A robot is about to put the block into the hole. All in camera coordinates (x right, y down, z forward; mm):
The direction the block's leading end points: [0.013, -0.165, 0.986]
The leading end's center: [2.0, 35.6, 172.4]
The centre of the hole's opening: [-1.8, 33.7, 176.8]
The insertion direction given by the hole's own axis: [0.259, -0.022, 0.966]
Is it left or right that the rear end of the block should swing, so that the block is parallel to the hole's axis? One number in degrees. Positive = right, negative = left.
-14

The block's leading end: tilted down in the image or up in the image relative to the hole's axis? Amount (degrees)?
up, 8 degrees

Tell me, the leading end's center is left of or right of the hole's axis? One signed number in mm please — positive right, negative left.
4.8

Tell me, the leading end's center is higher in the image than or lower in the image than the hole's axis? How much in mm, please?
lower, 1.8 mm
